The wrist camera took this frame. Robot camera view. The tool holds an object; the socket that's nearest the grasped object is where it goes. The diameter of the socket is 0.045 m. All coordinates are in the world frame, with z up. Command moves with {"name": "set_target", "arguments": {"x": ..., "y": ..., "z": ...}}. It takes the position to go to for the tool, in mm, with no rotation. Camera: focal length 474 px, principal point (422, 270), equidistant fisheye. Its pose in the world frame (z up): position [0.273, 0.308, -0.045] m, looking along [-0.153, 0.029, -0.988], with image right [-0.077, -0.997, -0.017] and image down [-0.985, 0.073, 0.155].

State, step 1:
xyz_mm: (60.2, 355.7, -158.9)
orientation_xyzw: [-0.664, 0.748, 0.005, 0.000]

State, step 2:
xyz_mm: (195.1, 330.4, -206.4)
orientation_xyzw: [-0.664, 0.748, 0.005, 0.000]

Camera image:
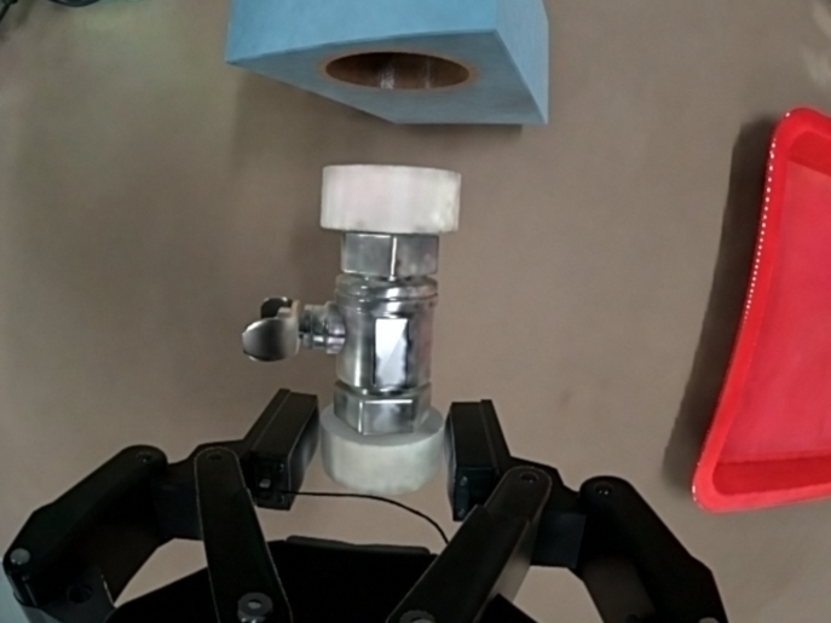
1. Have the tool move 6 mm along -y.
{"name": "set_target", "arguments": {"x": 195.1, "y": 324.4, "z": -206.4}}
